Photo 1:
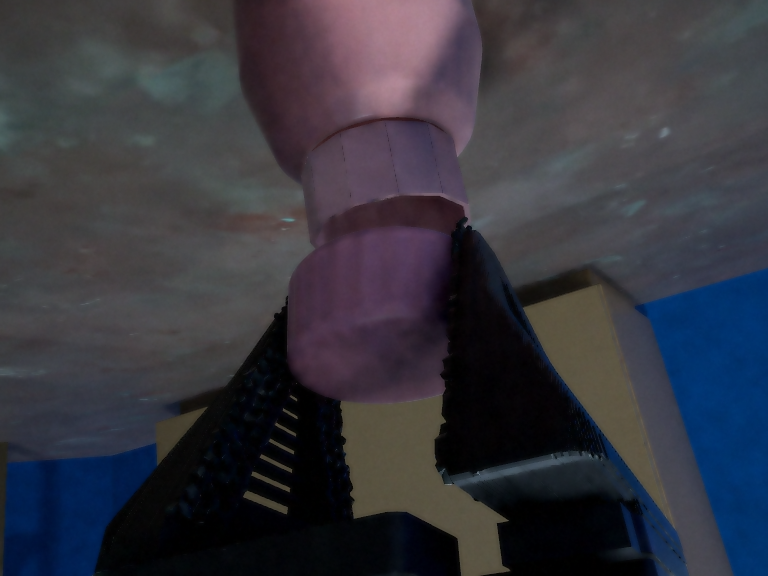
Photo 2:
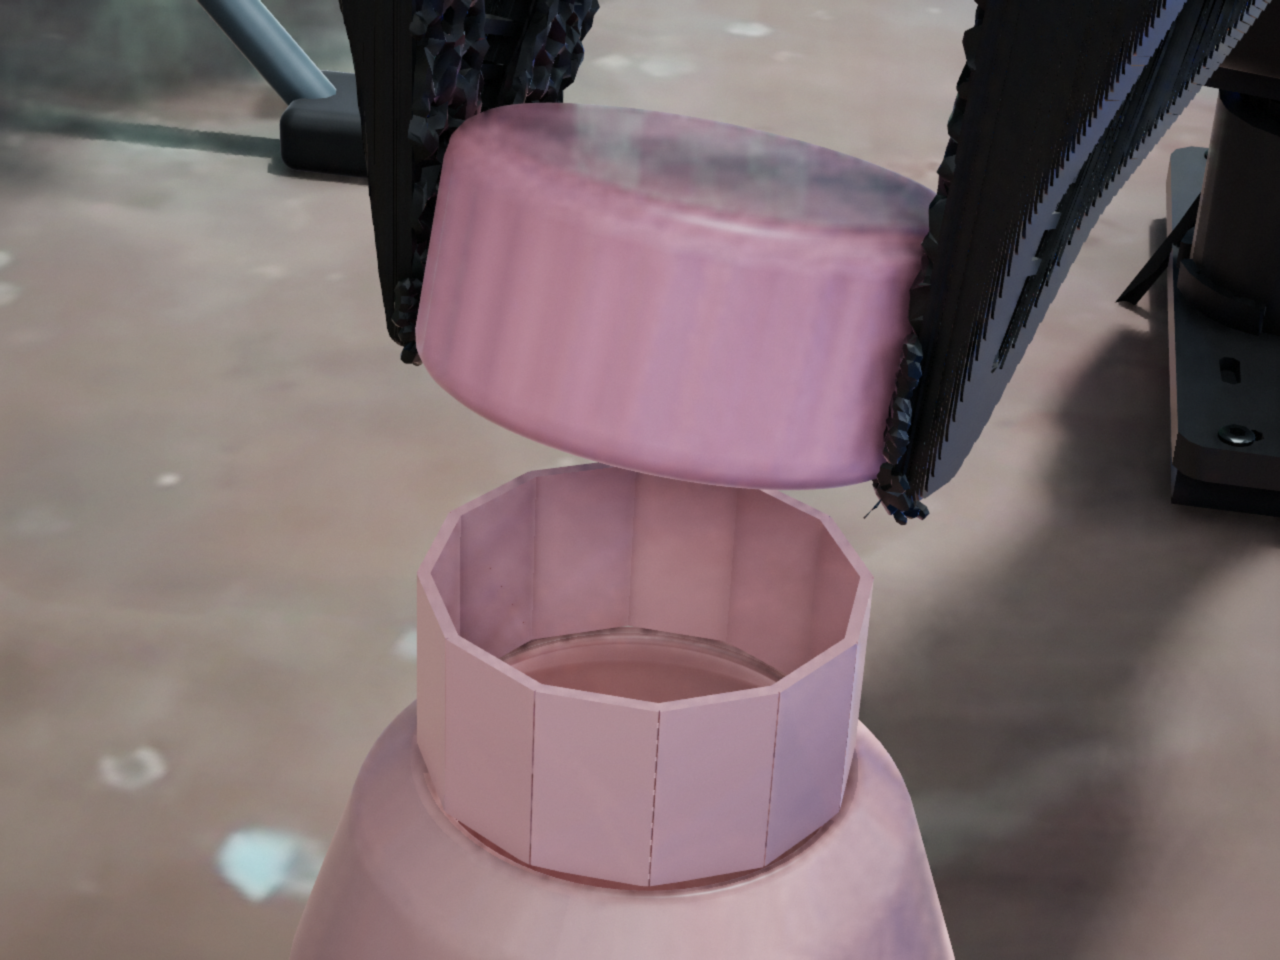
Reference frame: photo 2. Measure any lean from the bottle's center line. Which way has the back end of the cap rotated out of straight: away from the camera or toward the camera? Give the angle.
Away from the camera, 13°
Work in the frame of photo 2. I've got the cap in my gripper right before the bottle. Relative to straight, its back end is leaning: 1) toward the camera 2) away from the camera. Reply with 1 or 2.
2
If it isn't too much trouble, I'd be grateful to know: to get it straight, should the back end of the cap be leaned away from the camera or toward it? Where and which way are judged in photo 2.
Toward
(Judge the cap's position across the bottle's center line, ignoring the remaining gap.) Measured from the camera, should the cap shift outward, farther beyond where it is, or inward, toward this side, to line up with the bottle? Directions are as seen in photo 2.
Inward
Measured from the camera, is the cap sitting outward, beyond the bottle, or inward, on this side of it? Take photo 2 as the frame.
Outward
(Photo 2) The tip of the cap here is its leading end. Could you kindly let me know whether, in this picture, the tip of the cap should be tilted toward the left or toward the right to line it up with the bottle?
The tip should be tilted toward the right.
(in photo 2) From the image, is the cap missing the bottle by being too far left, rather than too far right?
No
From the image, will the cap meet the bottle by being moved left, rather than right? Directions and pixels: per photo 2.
Yes
